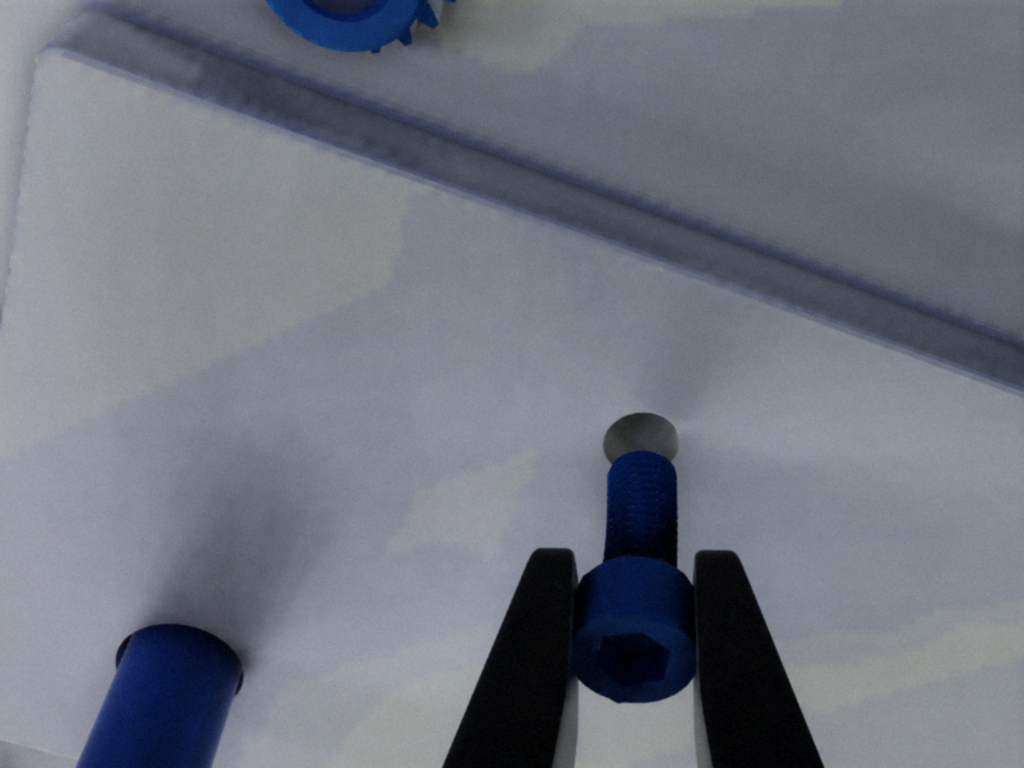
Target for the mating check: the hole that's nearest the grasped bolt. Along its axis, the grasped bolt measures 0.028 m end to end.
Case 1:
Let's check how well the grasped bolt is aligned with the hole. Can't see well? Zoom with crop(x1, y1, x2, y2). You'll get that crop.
crop(490, 300, 850, 660)
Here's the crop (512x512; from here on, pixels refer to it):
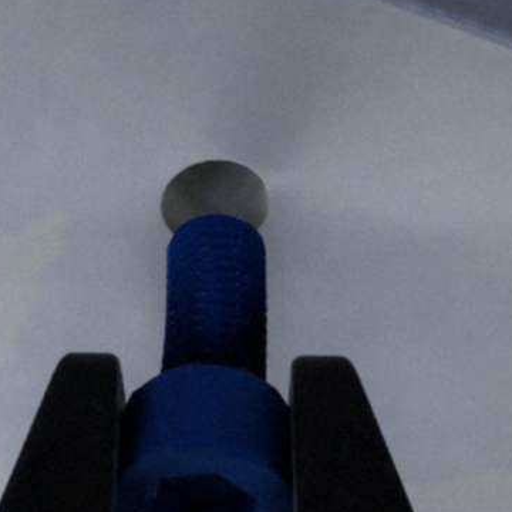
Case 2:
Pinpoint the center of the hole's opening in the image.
x=215, y=205
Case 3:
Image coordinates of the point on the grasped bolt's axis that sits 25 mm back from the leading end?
x=206, y=477
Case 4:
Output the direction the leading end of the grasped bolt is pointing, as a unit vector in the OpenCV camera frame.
[0.12, -0.56, 0.82]
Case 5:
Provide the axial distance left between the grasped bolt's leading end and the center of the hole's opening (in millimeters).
7 mm
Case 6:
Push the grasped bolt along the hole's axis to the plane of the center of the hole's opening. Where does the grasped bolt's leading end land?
x=211, y=198
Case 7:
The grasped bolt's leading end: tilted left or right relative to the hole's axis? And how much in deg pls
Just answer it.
right, 5.5°
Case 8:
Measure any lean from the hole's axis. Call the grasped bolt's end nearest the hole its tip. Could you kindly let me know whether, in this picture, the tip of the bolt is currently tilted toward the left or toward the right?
The tip is tilted toward the right.
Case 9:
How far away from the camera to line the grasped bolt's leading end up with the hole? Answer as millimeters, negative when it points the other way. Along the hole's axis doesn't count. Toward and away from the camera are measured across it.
1
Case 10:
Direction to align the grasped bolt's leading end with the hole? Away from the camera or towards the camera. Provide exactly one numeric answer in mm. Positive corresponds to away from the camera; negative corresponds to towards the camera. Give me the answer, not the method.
1
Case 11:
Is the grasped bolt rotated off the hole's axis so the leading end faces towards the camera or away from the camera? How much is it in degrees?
towards, 0.5°
